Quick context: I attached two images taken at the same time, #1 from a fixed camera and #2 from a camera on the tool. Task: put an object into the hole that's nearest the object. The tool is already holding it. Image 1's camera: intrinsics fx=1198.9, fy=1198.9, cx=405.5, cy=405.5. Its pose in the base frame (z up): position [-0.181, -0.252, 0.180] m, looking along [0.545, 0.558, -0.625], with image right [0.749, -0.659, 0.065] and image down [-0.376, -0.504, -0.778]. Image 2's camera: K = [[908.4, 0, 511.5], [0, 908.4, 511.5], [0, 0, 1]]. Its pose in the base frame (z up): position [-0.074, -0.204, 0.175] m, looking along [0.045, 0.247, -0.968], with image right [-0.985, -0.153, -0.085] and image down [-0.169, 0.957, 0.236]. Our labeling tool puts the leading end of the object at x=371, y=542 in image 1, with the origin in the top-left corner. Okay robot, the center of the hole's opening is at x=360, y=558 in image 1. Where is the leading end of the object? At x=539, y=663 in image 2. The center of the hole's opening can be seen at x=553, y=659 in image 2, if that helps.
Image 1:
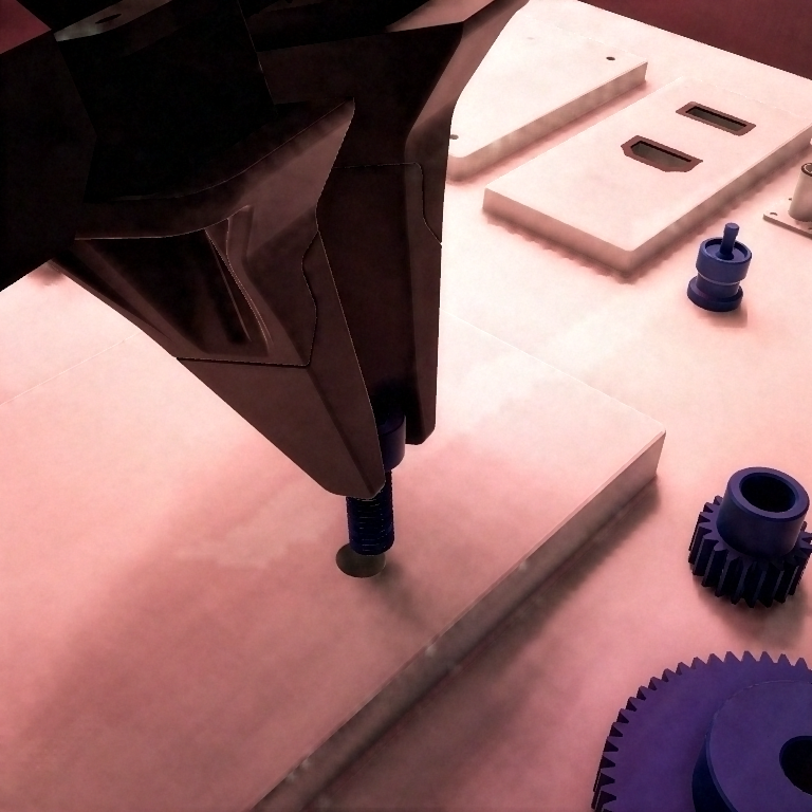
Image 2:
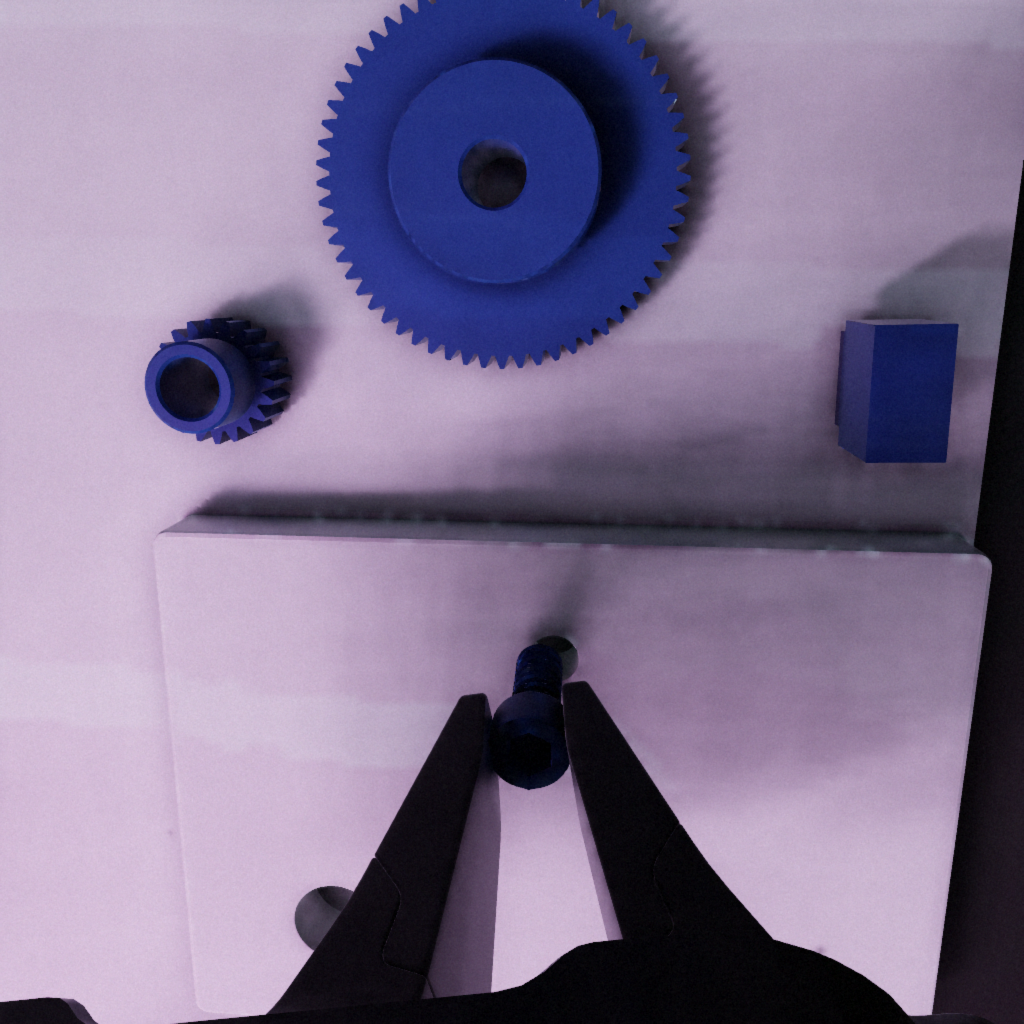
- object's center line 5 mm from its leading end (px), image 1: x=371, y=521
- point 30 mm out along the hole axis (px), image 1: x=368, y=434
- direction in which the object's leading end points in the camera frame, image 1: [0.00, 0.81, 0.58]
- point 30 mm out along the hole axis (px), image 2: x=545, y=737
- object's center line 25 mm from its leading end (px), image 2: x=530, y=740
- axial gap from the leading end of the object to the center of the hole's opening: 2.9 mm
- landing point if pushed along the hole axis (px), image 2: x=540, y=656
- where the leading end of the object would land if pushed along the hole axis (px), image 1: x=371, y=553
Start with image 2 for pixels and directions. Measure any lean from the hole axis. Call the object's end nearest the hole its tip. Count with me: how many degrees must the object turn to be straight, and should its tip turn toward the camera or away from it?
5 degrees, away from the camera.
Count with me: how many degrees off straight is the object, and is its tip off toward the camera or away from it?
5 degrees, toward the camera.
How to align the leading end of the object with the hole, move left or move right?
right
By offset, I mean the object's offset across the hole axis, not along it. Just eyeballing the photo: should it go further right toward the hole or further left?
It should go further right.
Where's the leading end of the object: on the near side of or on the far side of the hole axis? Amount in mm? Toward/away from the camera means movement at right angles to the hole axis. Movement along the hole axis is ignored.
near side, 0.2 mm
